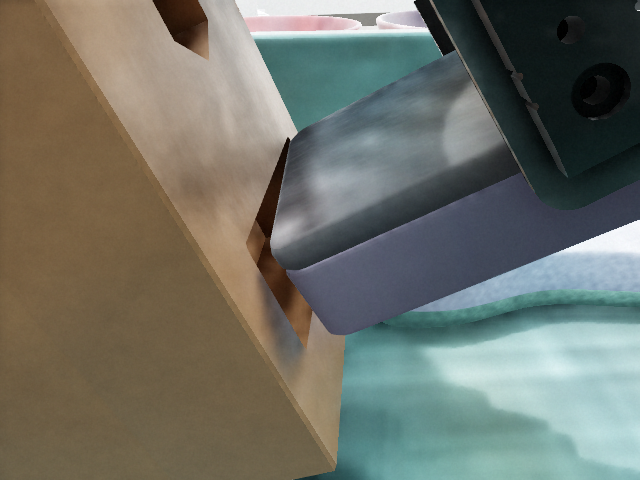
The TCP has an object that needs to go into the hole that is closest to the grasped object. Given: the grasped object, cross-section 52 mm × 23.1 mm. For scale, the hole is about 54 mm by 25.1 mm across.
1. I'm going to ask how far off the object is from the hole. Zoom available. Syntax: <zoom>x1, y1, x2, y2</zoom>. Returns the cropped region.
<zoom>200, 110, 570, 480</zoom>
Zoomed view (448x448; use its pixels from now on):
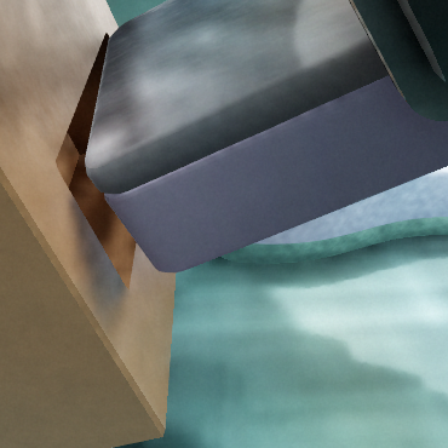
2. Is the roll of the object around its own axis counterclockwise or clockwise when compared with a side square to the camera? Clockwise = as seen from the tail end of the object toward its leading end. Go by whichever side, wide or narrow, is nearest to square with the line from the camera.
Counterclockwise
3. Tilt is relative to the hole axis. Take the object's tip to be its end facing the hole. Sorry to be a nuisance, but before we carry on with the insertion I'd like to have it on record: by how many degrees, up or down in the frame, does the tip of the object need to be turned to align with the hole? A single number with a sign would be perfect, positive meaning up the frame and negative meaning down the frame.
+5.5°
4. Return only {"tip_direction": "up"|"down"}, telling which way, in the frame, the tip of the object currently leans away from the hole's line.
{"tip_direction": "down"}
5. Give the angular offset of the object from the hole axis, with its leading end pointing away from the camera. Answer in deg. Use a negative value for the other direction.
0.7
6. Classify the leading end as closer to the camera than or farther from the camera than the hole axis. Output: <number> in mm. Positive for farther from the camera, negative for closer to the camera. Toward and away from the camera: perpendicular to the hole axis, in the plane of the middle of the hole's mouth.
-1.7
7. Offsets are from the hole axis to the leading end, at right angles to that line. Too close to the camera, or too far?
Too close.
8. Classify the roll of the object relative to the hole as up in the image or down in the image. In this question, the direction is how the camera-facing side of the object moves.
Down
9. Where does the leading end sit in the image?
[127, 140]
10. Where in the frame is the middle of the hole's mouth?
[116, 142]
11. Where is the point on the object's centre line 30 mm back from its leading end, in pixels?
[283, 68]
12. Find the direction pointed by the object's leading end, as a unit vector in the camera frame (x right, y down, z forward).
[-0.87, 0.39, 0.29]
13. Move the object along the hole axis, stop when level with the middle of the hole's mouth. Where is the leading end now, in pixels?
[114, 145]
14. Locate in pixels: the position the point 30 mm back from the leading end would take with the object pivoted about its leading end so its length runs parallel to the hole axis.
[289, 83]
